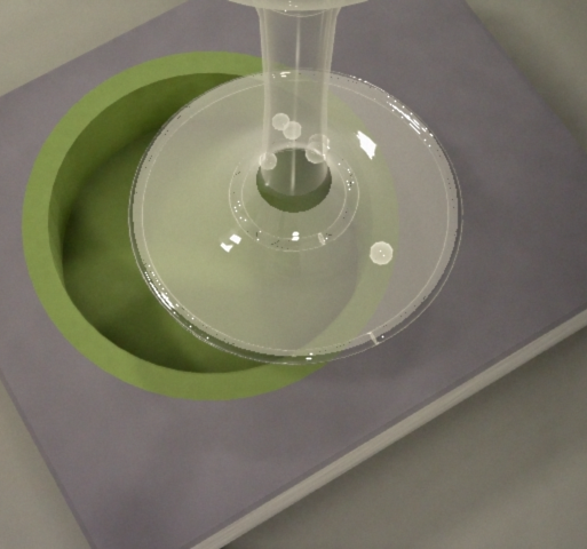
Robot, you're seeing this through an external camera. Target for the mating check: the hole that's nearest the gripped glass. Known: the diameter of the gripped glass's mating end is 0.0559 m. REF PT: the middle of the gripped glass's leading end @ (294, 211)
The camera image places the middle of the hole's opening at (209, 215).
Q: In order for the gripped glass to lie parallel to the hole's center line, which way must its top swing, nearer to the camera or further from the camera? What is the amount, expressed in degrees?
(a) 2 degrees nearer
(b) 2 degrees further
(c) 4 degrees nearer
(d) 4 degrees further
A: c
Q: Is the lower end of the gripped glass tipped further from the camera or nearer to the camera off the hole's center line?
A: nearer
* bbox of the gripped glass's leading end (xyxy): [132, 74, 461, 367]
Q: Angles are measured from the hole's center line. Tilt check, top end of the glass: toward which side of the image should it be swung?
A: Right
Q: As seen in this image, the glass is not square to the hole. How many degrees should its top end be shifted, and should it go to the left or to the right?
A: 5 degrees, to the right
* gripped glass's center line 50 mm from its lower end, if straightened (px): (326, 55)
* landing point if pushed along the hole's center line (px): (292, 221)
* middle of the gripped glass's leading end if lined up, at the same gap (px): (209, 204)
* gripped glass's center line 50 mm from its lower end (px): (294, 29)
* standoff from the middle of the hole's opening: 0.5 cm
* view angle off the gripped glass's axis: 27 degrees
